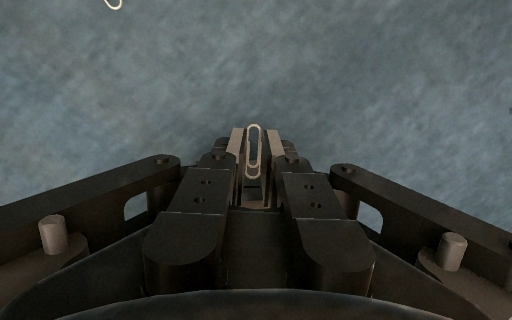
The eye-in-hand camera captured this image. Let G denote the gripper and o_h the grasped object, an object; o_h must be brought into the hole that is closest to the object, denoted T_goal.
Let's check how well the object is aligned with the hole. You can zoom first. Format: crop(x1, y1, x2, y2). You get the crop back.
crop(200, 110, 300, 210)
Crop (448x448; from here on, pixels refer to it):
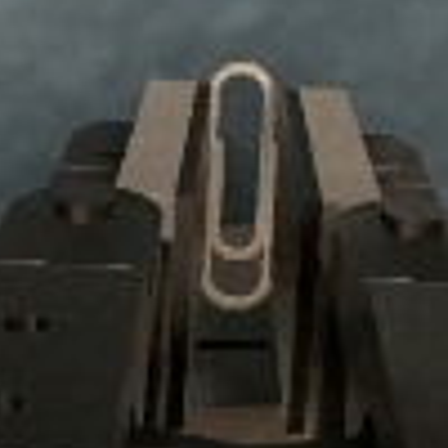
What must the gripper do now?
Turn the object 11° anticlockwise, as seen from its back end. Shift the object 4 mm toward the viewer. Then guide it straight in.
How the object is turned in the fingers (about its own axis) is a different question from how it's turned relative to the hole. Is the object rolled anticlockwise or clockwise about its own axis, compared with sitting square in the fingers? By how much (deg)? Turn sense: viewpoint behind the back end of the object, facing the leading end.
Hard to tell from this view: probably between 16° clockwise and 14° anticlockwise. A closer look or another angle would help.
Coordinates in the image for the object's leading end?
(234, 307)
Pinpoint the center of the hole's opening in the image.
(231, 344)
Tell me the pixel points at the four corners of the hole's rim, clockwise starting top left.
(189, 341), (269, 338), (273, 347), (192, 350)
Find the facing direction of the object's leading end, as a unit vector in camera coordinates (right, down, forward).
[-0.06, 0.93, 0.37]
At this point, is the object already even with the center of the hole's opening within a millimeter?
No
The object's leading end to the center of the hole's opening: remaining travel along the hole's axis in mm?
3 mm
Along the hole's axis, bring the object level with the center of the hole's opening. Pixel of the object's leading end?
(233, 328)
